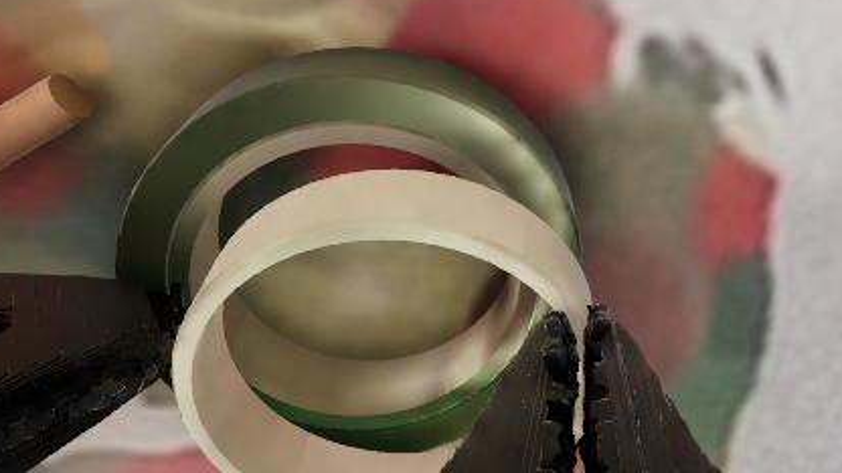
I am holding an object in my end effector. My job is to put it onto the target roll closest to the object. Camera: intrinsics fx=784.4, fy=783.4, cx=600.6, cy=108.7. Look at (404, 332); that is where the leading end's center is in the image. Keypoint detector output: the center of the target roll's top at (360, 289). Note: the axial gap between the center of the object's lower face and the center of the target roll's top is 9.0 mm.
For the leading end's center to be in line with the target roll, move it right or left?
left
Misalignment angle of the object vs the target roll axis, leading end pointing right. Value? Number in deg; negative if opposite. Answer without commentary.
1
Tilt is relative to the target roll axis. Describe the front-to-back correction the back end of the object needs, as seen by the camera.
Leaning toward the camera
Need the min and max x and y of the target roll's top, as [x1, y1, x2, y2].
[113, 75, 584, 464]
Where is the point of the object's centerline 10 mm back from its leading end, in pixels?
(394, 391)
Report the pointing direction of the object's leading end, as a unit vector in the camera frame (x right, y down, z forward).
[-0.09, -0.45, 0.89]
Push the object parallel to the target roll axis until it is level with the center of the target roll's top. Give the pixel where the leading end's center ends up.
(410, 293)
